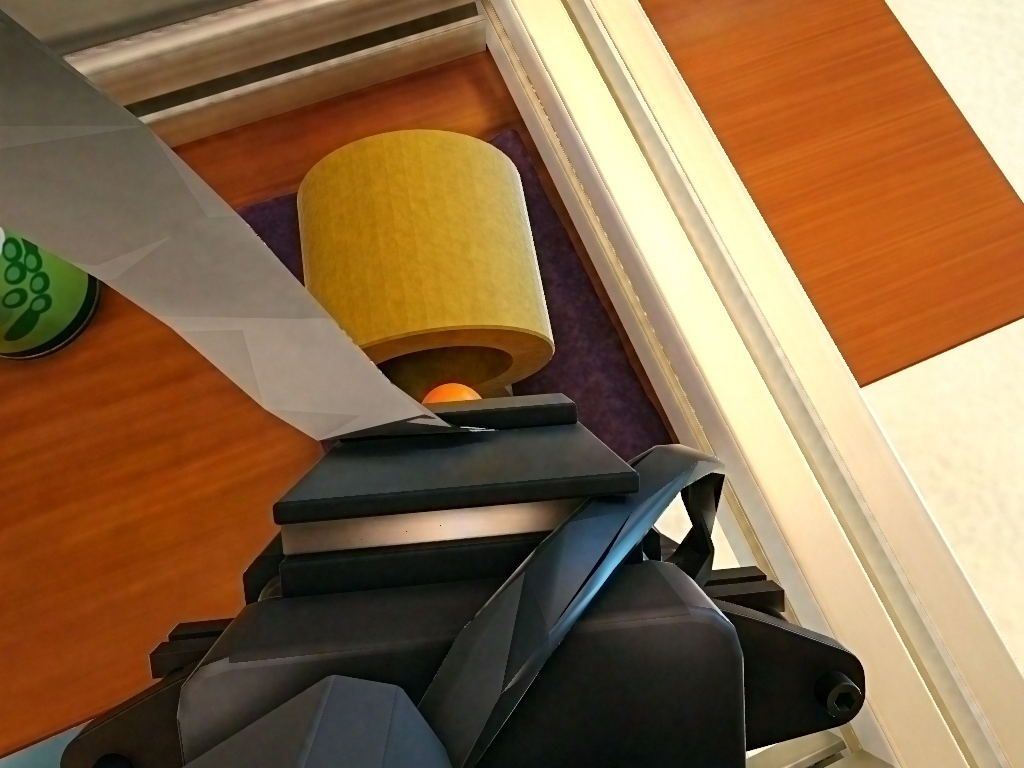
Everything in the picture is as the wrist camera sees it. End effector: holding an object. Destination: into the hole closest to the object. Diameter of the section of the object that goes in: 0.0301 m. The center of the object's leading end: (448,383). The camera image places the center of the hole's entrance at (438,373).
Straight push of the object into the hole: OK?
Not yet. Tilt the object's tail end 18° to the near side, pivoting on its leading end. Shift the object 14 mm to the far side. Then guide it straight in.
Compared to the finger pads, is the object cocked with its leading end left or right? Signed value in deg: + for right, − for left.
-3
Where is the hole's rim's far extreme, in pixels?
(441,392)
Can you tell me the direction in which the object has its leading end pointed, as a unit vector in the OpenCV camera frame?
[-0.13, -0.99, -0.05]
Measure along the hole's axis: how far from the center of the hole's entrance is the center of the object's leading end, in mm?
7 mm
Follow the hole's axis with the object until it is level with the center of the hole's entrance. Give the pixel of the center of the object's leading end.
(443,353)
